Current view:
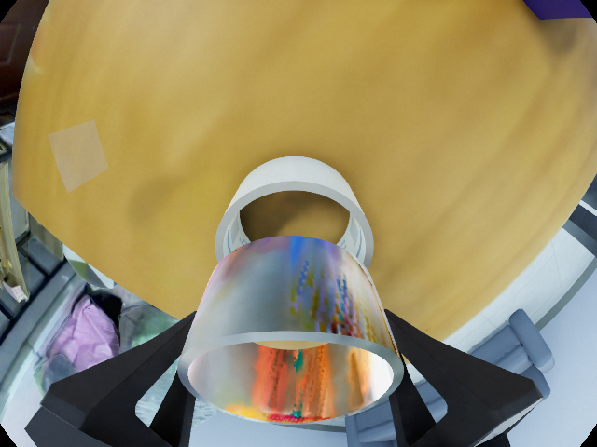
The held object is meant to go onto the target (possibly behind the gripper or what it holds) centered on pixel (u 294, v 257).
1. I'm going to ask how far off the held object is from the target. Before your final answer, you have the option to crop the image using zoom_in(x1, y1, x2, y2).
zoom_in(170, 100, 490, 420)
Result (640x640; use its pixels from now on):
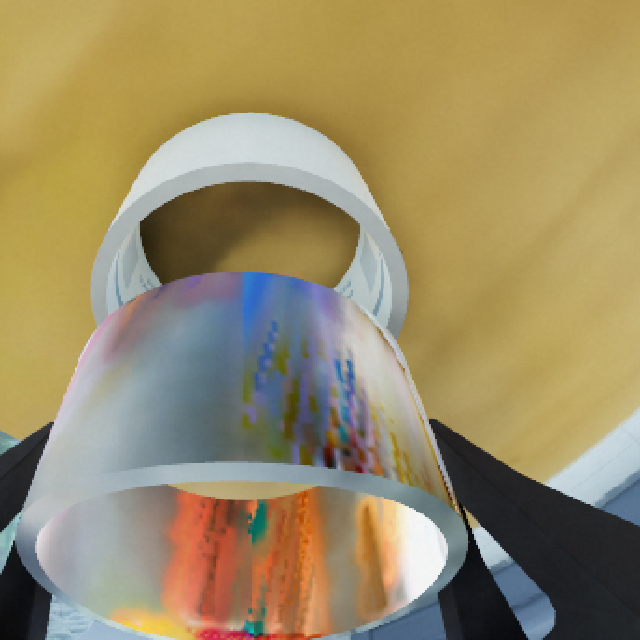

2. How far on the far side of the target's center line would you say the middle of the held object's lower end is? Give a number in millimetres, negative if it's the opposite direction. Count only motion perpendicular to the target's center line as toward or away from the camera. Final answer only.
+15

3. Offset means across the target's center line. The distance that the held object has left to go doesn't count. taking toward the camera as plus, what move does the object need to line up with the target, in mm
+15 mm

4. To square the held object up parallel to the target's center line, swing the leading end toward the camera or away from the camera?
Toward

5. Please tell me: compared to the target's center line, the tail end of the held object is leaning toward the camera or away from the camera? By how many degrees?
2° toward

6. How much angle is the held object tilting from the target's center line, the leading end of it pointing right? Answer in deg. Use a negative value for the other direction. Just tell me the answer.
0

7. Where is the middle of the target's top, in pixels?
(248, 316)

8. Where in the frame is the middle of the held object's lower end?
(242, 416)

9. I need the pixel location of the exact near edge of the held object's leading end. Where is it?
(244, 271)

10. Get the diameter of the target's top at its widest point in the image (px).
317

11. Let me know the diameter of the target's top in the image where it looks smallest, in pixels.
255

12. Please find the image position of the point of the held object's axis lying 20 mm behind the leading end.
(242, 481)

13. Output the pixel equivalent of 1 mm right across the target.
3.8

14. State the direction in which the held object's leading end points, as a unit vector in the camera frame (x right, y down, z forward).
[-0.02, -0.46, 0.89]

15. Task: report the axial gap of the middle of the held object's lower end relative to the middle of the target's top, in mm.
22

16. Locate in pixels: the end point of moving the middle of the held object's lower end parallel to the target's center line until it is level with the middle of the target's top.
(243, 358)
